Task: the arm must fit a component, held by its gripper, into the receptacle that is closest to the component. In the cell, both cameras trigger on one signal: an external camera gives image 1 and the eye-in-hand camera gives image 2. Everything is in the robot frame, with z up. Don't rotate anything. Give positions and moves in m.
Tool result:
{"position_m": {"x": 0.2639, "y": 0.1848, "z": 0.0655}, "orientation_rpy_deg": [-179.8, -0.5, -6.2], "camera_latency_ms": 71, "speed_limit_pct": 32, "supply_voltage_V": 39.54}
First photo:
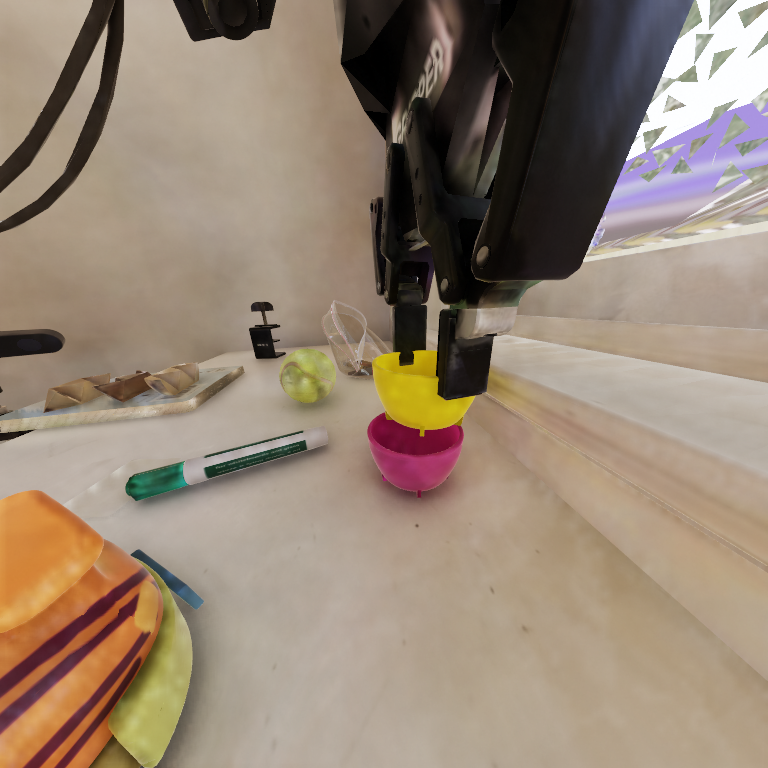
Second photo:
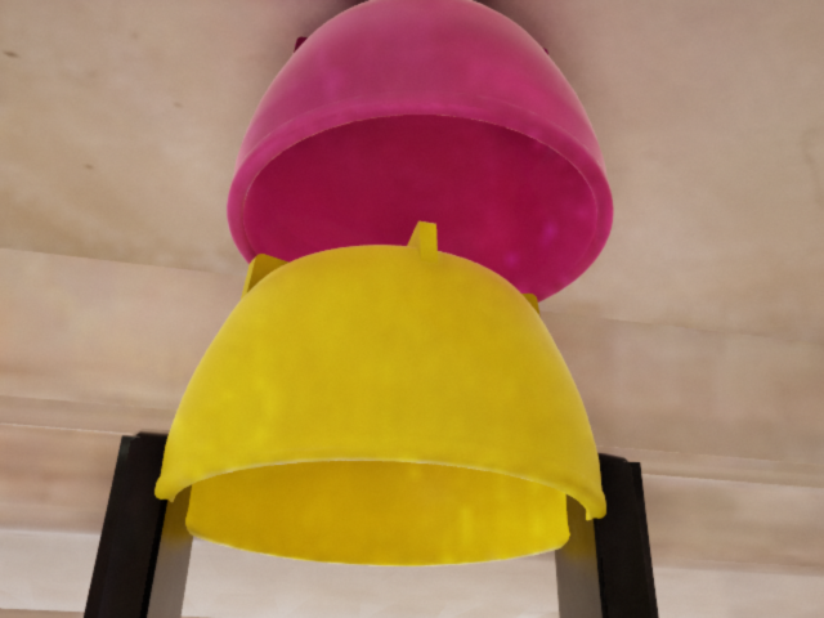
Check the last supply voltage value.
39.54 V
